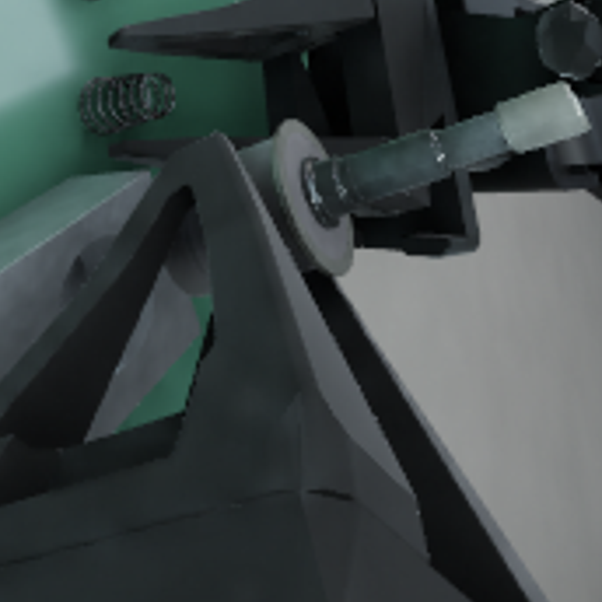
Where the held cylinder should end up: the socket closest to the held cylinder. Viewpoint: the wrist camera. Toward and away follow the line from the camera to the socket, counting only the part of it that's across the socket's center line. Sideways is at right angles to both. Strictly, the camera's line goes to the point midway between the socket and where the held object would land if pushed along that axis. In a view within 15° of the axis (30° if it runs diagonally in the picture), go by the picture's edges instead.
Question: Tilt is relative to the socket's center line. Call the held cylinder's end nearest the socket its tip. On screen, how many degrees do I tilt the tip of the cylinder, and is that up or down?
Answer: 14°, up
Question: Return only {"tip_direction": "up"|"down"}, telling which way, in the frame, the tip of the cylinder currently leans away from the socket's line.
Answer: {"tip_direction": "down"}
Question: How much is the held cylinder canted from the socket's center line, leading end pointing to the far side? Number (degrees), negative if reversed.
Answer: -7
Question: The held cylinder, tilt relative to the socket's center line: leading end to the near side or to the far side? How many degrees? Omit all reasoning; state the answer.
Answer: Near side, 7 degrees
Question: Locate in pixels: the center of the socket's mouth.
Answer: (110, 302)
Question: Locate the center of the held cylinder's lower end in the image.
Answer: (188, 236)
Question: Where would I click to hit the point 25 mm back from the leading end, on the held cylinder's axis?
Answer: (285, 203)
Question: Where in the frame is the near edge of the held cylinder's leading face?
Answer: (154, 230)
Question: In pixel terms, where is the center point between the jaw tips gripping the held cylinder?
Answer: (233, 184)
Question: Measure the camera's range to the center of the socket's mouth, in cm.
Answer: 16.4 cm
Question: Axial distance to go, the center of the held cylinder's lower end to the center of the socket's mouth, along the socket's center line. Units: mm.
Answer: 23.4 mm
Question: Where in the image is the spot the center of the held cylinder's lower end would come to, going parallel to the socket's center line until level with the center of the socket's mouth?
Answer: (118, 236)
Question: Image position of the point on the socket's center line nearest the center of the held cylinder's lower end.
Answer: (183, 309)
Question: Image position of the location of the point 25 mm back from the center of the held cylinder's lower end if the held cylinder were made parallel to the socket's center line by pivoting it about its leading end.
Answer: (281, 235)
